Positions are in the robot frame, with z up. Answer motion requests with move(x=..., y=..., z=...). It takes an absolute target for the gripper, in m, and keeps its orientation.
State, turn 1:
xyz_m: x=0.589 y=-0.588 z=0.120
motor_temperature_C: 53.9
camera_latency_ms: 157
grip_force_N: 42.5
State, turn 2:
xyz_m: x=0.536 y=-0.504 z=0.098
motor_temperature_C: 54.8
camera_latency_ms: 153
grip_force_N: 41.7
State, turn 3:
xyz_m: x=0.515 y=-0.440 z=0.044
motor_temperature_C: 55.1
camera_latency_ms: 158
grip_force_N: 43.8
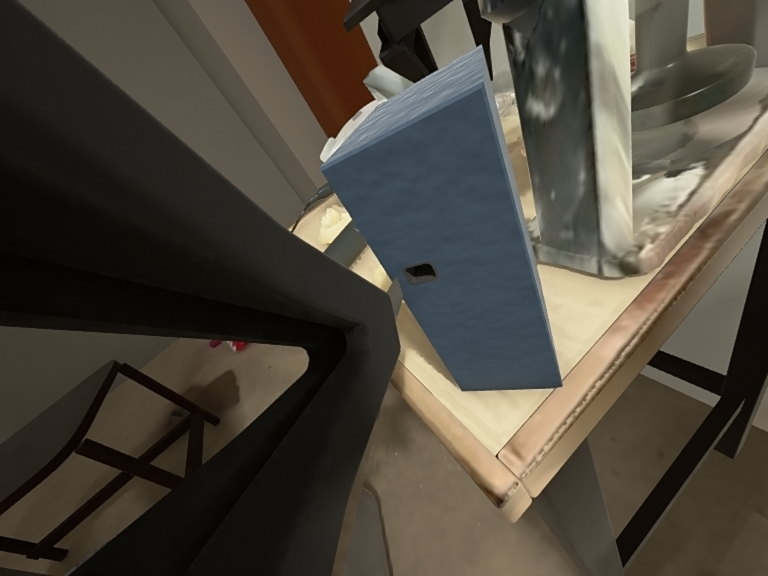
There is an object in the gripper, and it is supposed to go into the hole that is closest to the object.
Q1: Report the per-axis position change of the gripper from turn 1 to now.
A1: x=-0.074 y=0.148 z=-0.076
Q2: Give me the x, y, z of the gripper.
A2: x=0.515 y=-0.440 z=0.044
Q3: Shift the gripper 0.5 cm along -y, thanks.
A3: move(x=0.515, y=-0.445, z=0.044)
